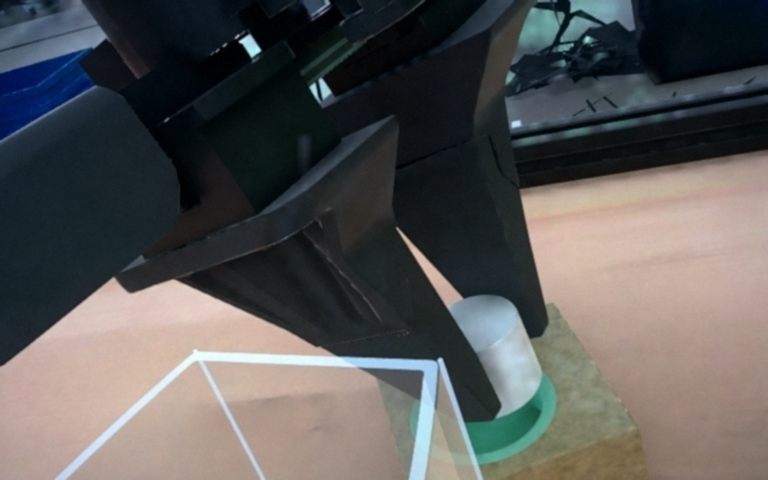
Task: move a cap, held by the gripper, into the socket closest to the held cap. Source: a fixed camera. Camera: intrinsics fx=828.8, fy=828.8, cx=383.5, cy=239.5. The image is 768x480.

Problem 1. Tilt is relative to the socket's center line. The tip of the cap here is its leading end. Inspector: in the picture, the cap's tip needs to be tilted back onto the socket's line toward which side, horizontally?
Left
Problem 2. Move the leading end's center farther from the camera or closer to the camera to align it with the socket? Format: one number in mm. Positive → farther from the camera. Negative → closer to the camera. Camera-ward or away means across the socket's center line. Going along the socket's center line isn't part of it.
-1.9
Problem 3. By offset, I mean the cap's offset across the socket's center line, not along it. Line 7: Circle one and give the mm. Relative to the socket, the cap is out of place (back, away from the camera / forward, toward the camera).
Back, away from the camera, 1.9 mm
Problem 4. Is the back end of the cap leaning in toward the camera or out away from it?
away
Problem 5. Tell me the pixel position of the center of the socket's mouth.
(481, 407)
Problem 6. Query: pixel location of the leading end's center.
(493, 385)
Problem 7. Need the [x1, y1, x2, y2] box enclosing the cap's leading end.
[446, 352, 542, 420]
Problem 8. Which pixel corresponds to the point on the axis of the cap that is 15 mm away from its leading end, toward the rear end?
(473, 335)
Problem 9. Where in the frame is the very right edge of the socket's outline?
(541, 390)
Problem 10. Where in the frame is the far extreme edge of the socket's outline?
(470, 369)
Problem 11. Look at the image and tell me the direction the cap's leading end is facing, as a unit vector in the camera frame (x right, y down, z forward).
[0.36, 0.82, 0.44]
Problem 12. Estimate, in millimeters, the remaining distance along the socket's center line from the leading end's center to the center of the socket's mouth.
3.9 mm
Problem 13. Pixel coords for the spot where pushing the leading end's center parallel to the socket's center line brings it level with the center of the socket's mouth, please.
(497, 397)
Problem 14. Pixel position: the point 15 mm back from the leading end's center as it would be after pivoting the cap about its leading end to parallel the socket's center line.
(478, 335)
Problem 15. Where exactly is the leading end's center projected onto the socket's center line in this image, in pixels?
(477, 395)
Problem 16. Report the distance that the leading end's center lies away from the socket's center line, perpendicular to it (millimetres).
4.6 mm
